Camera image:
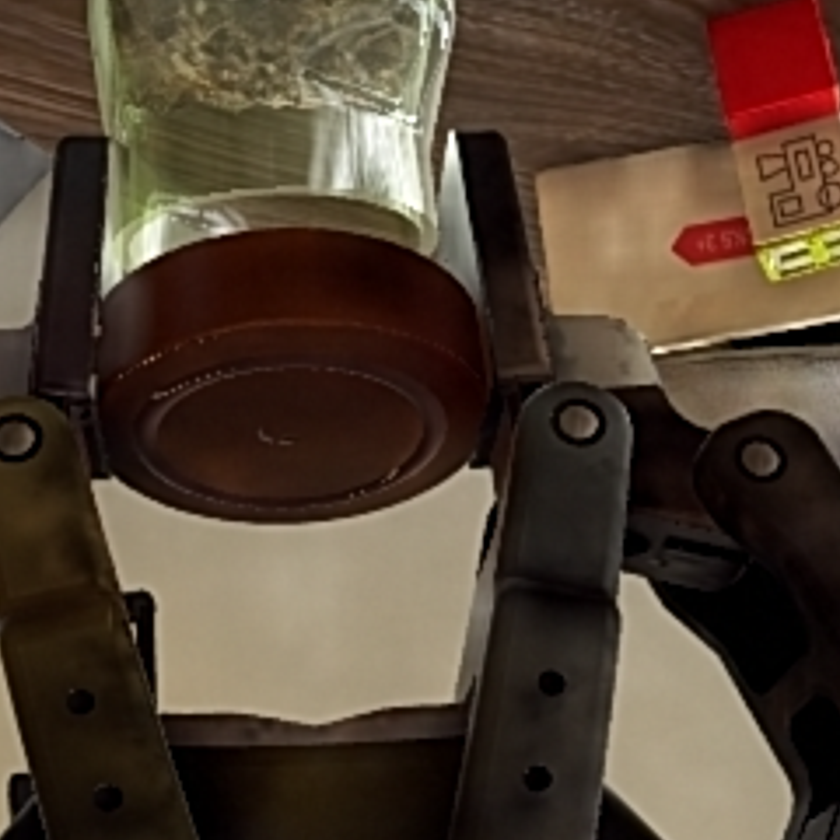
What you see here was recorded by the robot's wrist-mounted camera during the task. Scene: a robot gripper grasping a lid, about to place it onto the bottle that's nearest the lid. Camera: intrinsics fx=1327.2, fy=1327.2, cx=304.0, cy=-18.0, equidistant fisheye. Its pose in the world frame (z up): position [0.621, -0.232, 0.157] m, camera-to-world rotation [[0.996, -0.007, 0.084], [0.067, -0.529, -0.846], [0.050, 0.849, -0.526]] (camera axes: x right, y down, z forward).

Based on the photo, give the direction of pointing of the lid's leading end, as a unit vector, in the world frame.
[0.01, -0.30, -0.95]
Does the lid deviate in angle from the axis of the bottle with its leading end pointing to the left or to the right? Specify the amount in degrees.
0°
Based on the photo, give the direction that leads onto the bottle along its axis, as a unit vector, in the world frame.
[0.00, 0.00, -1.00]
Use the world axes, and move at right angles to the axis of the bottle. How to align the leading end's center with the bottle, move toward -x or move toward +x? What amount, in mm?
0.6 mm -x
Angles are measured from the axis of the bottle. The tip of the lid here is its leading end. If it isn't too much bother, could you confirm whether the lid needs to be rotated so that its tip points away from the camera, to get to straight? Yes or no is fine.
No
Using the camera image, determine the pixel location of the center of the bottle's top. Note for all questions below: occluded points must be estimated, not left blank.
[275, 250]
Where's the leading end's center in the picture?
[285, 348]
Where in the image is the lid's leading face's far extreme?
[290, 444]
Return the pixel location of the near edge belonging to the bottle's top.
[272, 186]
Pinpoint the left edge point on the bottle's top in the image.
[111, 256]
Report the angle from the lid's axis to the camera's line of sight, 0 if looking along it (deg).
56
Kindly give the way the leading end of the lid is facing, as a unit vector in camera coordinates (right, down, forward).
[-0.05, -0.65, 0.76]
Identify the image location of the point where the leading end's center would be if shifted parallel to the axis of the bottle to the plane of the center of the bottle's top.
[281, 250]
